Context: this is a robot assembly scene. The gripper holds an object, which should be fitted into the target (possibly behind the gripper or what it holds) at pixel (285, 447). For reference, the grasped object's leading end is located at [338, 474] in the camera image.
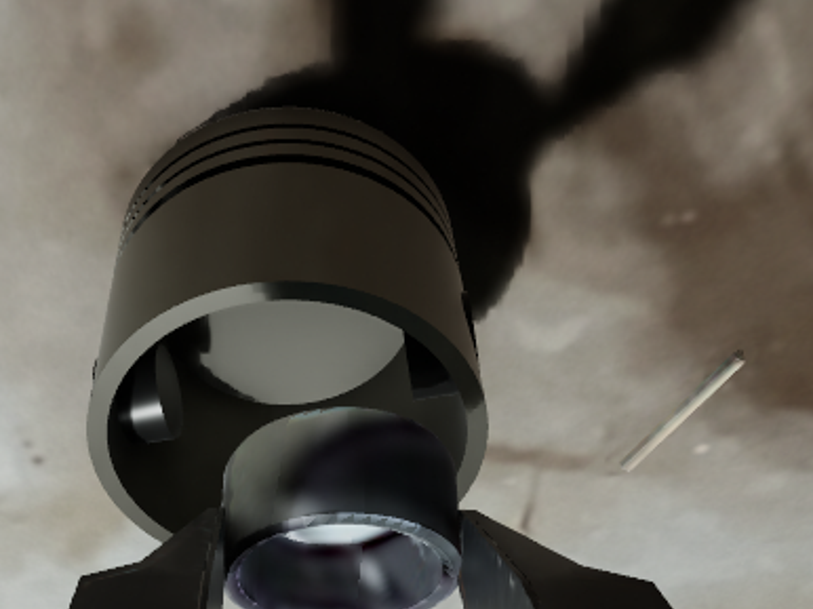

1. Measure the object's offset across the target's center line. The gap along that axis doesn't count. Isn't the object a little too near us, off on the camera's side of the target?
Yes
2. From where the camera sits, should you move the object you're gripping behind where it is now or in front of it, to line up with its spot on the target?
Behind
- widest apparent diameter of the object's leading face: 231 px
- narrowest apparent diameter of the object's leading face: 128 px
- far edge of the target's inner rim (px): [291, 563]
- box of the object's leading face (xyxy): [223, 403, 454, 533]
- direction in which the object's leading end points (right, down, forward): [0.01, -0.84, 0.54]
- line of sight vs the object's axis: 56°
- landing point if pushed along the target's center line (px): [333, 368]
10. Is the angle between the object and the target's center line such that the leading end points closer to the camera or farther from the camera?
closer
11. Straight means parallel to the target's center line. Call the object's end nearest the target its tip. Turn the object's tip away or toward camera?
away
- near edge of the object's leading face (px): [339, 403]
